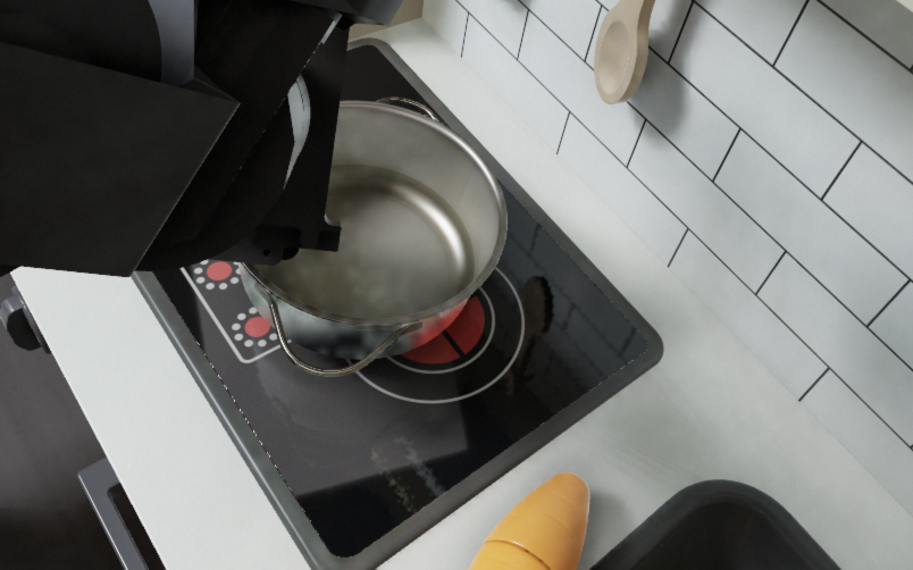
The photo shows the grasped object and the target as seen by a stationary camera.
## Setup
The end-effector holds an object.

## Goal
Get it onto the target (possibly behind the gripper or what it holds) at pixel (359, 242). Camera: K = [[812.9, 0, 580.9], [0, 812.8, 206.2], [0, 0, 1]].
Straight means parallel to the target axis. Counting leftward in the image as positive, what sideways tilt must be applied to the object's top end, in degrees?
5°
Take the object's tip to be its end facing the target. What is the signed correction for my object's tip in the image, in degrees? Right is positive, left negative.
5°
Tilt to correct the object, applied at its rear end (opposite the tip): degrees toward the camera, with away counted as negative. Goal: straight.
-3°
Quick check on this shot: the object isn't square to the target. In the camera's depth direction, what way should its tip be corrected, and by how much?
Toward the camera, 3°
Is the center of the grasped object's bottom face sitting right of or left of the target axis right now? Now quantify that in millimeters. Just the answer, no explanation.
1 mm right
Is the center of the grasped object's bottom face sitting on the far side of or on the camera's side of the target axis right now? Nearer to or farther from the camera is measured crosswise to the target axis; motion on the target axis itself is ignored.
Camera's side
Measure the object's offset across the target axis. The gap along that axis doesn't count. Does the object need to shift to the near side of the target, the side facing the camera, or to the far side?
far
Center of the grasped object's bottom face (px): (360,266)
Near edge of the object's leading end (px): (357,355)
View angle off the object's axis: 33 deg
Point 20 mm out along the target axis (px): (360,217)
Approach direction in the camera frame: [-0.22, 0.64, 0.74]
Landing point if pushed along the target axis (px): (359,277)
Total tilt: 6 deg
